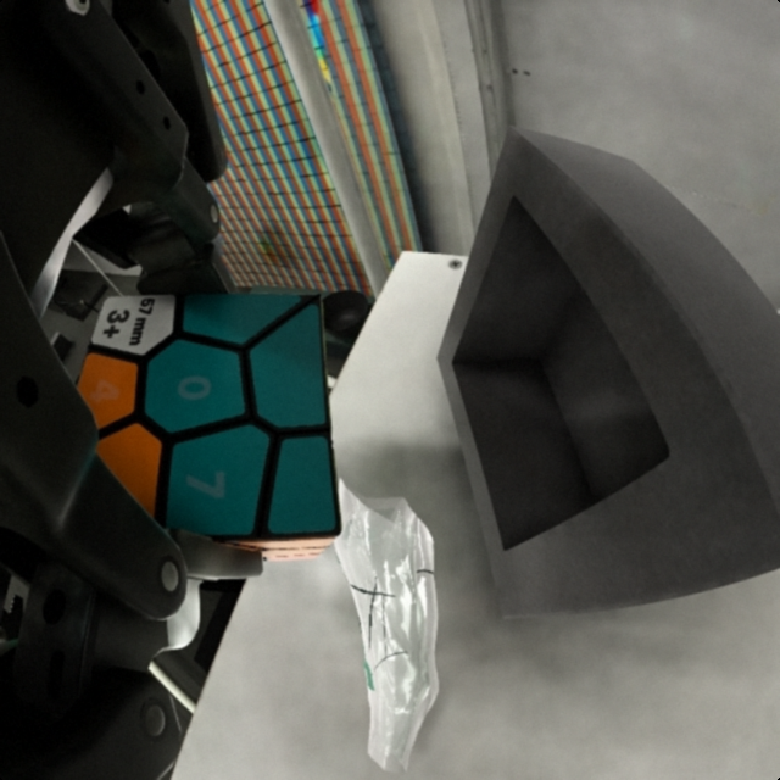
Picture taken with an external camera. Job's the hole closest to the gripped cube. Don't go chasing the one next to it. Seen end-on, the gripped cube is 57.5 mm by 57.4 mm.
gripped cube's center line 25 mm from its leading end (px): (226, 446)
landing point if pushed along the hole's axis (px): (474, 429)
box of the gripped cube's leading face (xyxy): [305, 291, 344, 558]
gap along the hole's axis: 45.3 mm
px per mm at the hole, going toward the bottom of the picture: 4.4
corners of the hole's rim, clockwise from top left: (513, 193), (672, 455), (504, 551), (451, 362)

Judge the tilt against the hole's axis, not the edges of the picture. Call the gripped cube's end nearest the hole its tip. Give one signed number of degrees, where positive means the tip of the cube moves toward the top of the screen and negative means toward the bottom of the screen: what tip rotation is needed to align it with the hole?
3

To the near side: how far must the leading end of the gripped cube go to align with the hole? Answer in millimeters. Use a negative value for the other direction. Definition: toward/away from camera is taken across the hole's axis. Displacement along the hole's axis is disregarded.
28.1
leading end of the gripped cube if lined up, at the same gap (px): (311, 405)

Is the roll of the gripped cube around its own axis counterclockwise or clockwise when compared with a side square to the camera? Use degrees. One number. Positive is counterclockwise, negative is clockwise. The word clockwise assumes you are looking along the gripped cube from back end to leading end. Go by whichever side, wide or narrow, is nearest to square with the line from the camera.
21
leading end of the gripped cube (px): (317, 444)

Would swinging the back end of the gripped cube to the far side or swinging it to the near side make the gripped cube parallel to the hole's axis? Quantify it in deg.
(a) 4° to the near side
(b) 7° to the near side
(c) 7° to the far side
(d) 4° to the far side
c

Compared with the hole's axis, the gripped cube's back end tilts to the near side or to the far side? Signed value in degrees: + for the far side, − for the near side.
-7
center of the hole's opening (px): (517, 389)
